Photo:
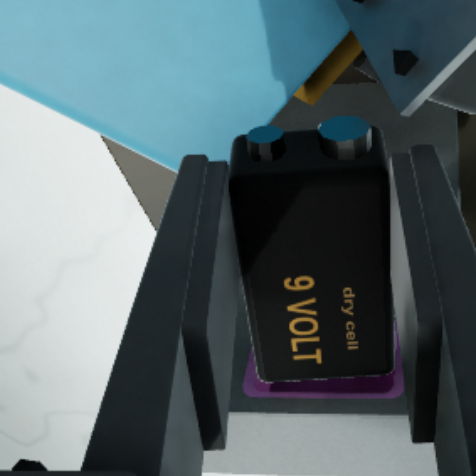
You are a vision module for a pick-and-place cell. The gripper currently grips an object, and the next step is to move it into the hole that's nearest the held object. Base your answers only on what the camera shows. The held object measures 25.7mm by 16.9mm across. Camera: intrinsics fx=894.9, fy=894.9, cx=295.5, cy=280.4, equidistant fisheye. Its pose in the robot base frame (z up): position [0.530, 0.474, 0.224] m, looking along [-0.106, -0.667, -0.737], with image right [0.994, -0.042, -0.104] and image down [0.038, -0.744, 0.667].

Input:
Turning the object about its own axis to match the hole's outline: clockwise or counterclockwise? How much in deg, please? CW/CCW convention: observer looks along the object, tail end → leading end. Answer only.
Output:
clockwise, 7.2 degrees
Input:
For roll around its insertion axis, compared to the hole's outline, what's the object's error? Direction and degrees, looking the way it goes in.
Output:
Counterclockwise 7.2°
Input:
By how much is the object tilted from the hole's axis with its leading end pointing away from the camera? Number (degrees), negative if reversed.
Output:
-2.7
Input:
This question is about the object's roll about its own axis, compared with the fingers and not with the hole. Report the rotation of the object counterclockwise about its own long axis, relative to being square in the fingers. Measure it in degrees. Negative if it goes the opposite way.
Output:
-0.2
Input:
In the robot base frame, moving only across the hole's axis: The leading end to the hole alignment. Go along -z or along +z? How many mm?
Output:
0.0 mm
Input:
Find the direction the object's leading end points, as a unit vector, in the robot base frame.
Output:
[0.05, -1.00, 0.05]
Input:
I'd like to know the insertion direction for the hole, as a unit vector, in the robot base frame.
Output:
[0.08, -1.00, 0.00]
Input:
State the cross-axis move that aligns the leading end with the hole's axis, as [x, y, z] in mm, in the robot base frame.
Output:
[-0.1, 0.0, 0.0]
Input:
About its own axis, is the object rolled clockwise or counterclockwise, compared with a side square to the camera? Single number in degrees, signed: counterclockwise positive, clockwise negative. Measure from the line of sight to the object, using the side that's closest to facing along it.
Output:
-2.5
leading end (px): (325, 352)
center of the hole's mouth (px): (326, 357)
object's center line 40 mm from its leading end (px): (308, 173)
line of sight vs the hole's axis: 43.8 degrees
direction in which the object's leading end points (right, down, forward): [0.09, 0.78, 0.62]
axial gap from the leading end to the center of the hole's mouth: 1.5 mm
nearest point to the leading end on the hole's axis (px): (325, 352)
